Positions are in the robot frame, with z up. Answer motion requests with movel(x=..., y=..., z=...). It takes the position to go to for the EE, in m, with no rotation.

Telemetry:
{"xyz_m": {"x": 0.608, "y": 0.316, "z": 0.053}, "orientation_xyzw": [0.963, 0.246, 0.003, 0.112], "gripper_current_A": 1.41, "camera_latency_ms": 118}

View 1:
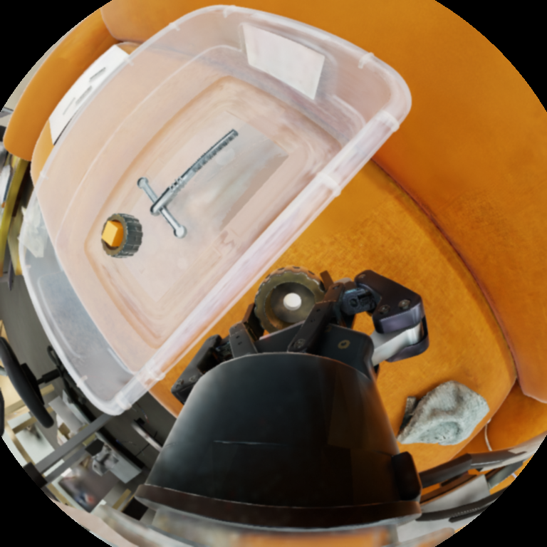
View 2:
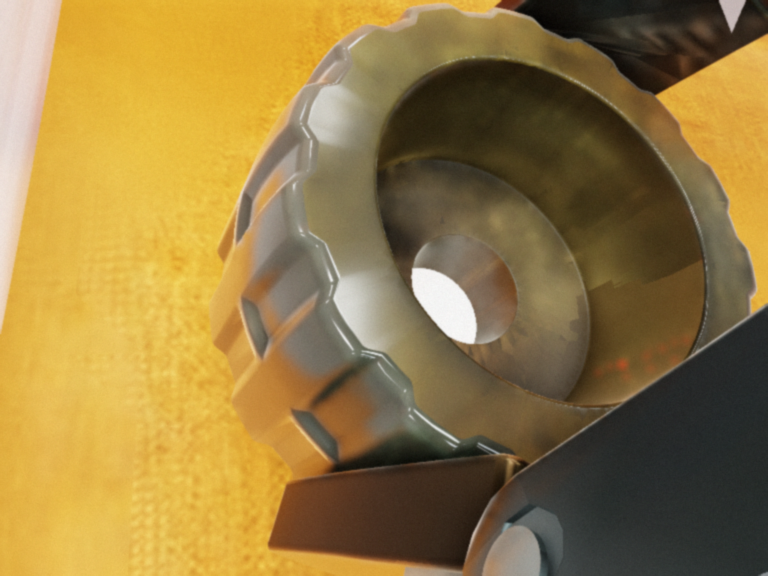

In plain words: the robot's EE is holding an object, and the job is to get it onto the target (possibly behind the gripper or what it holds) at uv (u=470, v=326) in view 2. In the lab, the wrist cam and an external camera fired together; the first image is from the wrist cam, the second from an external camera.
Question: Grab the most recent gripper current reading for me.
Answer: 1.41 A

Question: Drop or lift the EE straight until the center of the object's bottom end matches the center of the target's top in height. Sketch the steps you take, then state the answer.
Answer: Now at {"x": 0.608, "y": 0.316, "z": 0.053}
Move by {"x": 0.000, "y": 0.000, "z": -0.003}
x: 0.608 + 0.000 = 0.608
y: 0.316 + 0.000 = 0.316
z: 0.053 - 0.003 = 0.050
Answer: movel(x=0.608, y=0.316, z=0.050)

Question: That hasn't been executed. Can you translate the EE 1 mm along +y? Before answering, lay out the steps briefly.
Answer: Now at {"x": 0.608, "y": 0.316, "z": 0.053}
Move by {"x": 0.000, "y": 0.001, "z": 0.000}
x: 0.608 + 0.000 = 0.608
y: 0.316 + 0.001 = 0.317
z: 0.053 + 0.000 = 0.053
Answer: movel(x=0.608, y=0.317, z=0.053)
